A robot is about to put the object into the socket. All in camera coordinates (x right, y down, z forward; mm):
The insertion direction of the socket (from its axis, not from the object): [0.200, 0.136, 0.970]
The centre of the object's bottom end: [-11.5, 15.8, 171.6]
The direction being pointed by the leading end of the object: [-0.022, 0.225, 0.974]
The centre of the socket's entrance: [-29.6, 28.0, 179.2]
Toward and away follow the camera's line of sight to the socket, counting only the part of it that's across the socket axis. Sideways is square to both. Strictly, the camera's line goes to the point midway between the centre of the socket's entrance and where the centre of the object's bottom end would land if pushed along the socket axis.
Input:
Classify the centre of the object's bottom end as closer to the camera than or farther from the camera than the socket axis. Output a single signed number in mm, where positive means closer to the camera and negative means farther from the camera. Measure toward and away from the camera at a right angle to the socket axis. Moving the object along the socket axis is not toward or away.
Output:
19.0
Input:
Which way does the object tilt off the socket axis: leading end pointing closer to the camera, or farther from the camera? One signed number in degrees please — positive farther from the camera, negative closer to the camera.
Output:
12.5
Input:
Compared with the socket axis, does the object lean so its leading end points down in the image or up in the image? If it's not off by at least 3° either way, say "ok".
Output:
Down
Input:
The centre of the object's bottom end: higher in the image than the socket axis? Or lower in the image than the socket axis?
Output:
Higher
